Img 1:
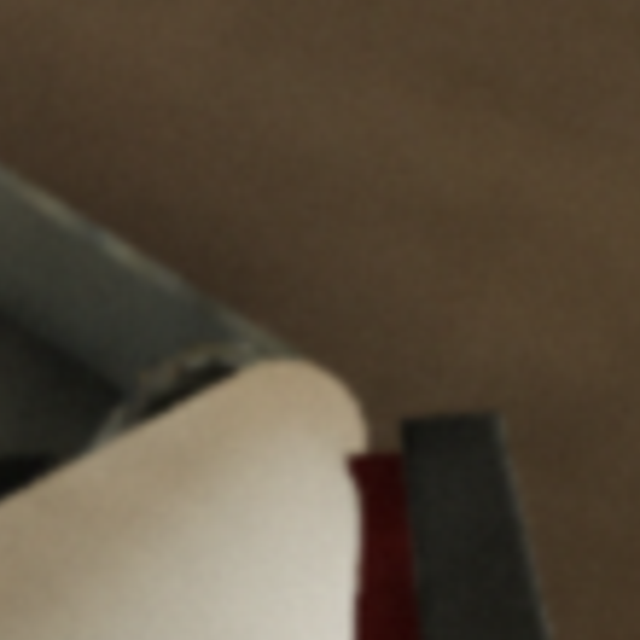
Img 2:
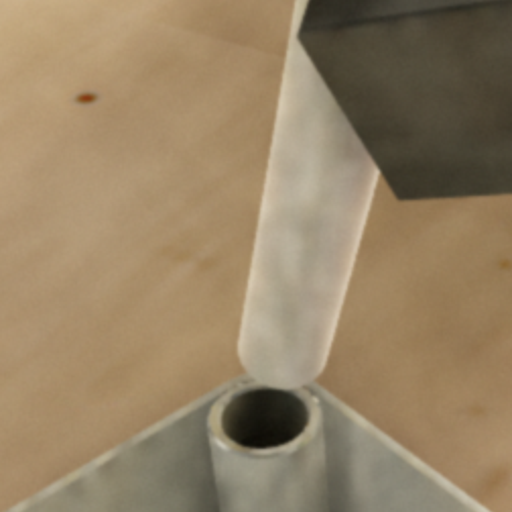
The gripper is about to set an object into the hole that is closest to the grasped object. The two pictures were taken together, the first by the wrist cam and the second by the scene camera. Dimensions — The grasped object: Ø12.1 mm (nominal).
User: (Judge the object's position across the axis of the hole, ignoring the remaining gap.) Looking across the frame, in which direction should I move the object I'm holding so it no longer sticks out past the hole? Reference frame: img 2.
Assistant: To the left.
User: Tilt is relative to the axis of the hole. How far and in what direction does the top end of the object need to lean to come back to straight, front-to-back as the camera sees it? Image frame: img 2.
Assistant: 21° away from the camera
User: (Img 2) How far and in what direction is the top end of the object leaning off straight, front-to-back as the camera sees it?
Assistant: 21° toward the camera
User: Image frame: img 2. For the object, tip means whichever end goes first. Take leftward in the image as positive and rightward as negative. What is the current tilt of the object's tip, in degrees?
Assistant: 9°
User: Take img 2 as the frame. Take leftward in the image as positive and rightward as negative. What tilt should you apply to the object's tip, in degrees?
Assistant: -9°
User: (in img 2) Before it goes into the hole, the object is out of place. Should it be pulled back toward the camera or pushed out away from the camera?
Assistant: Pulled back
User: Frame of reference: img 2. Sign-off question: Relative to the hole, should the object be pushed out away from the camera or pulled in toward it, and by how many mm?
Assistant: In toward the camera, 1 mm
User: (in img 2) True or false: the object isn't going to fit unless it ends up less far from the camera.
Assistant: True
